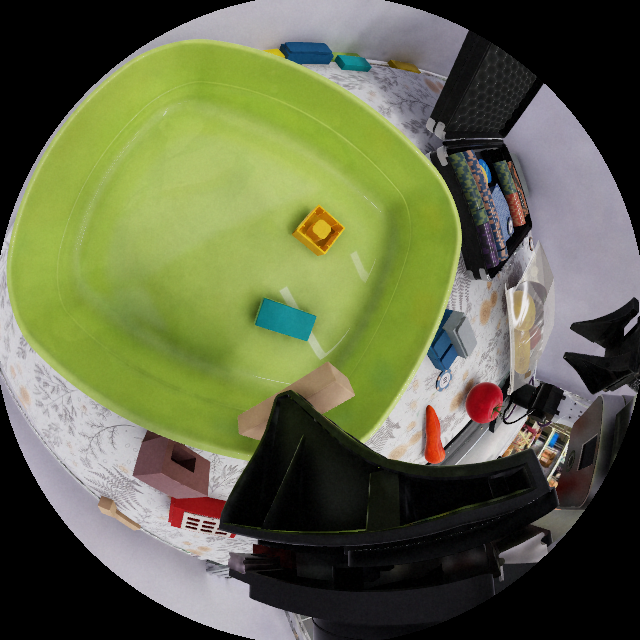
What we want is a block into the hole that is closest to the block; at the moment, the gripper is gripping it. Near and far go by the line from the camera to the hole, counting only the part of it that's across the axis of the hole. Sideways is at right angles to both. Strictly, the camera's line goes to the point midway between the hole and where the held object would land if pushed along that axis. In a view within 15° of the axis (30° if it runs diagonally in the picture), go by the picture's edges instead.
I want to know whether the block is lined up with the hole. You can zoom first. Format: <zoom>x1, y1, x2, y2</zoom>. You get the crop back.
<zoom>110, 300, 440, 630</zoom>
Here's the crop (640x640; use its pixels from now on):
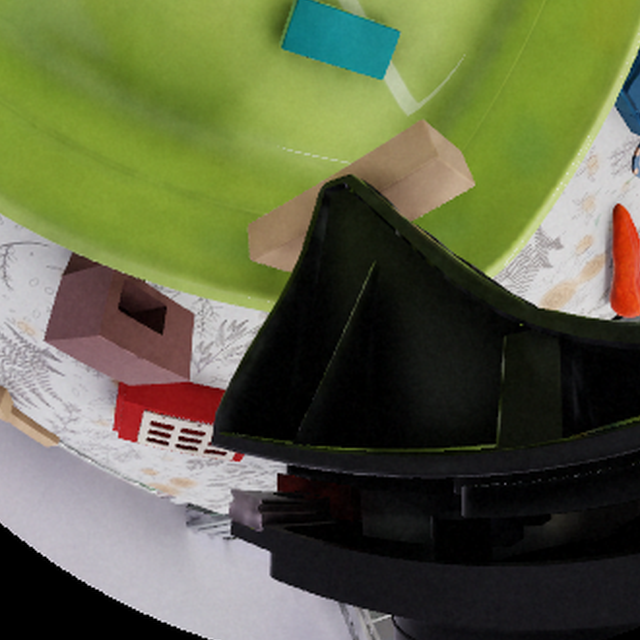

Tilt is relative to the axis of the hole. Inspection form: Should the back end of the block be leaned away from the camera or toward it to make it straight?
The back end should be leaned 11.3° away from the camera.

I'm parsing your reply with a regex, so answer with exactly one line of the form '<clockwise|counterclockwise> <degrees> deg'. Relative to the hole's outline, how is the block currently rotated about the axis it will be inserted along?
counterclockwise 10.6 deg

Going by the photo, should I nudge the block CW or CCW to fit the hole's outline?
Nudge it 10.6° CW.

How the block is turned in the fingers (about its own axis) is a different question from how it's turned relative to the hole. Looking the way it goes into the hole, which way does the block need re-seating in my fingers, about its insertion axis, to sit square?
Clockwise

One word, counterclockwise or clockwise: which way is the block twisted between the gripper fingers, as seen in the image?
counterclockwise

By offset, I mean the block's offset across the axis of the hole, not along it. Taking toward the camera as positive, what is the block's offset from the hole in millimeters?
3.7 mm

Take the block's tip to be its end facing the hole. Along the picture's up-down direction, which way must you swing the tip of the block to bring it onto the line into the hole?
Upward

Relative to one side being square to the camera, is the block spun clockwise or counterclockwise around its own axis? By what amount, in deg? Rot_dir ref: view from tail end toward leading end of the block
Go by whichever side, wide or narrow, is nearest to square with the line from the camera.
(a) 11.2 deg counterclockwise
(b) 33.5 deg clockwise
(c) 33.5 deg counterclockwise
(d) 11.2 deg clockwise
b

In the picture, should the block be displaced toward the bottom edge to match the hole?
Yes

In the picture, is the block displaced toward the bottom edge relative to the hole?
No

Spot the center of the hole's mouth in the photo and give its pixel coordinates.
[143, 307]

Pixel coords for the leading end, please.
[274, 251]

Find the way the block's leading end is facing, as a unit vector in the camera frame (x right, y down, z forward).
[-0.81, 0.56, 0.17]

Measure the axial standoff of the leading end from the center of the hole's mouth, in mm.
79.6

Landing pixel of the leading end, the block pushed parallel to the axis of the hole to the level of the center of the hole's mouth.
[132, 291]

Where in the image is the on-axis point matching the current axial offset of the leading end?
[286, 270]

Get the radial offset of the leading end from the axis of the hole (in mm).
9.0
